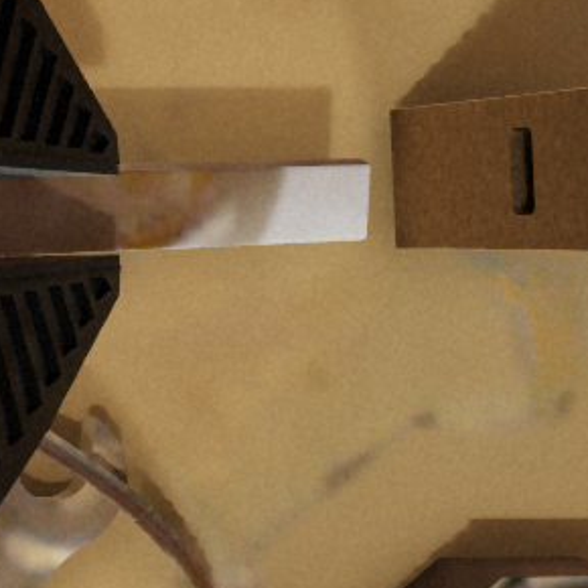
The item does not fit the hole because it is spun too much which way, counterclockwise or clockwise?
clockwise
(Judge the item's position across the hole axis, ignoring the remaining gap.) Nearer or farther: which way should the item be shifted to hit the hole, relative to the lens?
Nearer
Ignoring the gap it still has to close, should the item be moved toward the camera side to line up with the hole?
Yes
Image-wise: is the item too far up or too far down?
Too far down
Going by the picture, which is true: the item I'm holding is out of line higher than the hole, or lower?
lower
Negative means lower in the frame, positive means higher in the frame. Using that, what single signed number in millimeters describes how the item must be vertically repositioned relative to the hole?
+3 mm
